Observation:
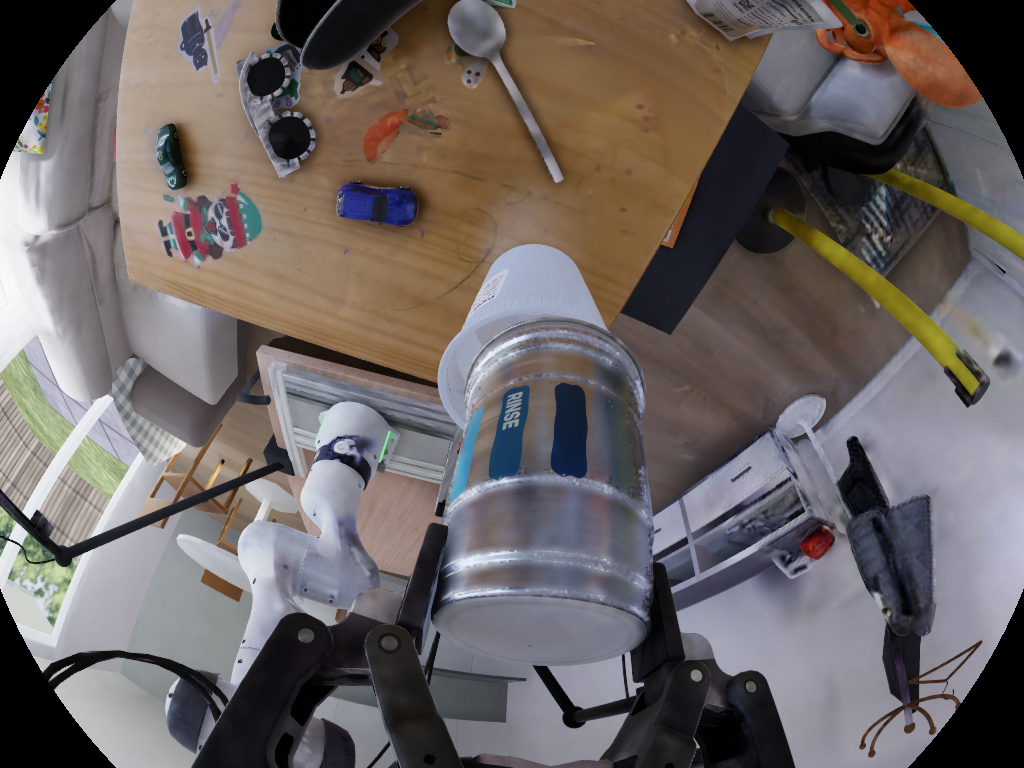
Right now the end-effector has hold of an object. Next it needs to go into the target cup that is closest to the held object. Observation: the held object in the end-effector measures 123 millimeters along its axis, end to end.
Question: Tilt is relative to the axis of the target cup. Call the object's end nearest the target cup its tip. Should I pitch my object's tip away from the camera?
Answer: No.
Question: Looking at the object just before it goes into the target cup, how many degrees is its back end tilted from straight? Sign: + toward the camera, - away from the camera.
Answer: +8°
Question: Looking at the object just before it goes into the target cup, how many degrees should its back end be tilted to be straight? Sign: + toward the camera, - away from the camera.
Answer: -8°
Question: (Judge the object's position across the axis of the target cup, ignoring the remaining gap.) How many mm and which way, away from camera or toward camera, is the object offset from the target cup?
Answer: 15 mm toward the camera.
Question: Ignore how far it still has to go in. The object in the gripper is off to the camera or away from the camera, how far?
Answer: To the camera, 15 mm.
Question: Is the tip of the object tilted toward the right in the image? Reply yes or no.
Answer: yes
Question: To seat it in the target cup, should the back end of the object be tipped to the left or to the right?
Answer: right
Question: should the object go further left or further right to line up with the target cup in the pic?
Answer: further left
